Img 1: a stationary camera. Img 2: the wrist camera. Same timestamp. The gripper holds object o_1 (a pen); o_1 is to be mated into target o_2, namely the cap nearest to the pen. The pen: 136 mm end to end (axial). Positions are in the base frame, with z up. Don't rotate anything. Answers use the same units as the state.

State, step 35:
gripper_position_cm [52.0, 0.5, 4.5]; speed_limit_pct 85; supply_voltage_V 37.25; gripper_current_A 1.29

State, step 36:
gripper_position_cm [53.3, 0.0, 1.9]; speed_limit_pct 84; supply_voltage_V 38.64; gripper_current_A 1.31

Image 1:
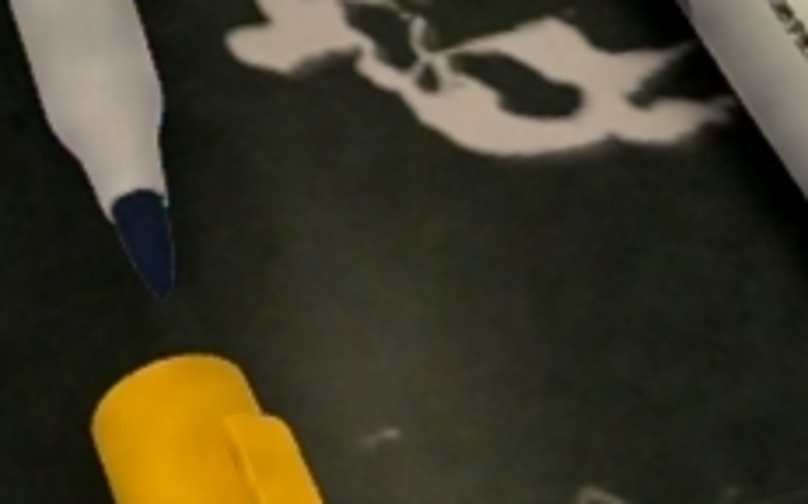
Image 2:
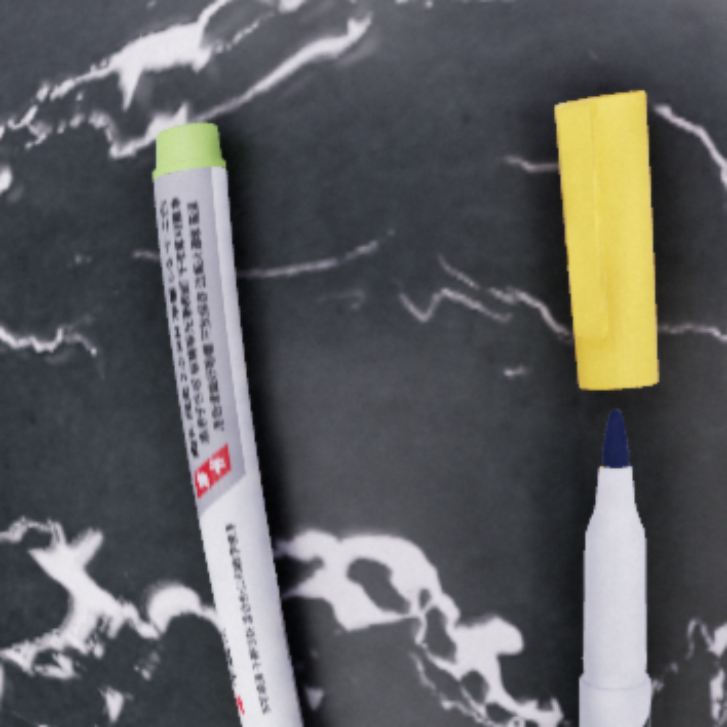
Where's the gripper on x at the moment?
53.3 cm
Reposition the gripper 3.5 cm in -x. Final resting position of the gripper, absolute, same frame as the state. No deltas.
[49.8, 0.0, 1.9]
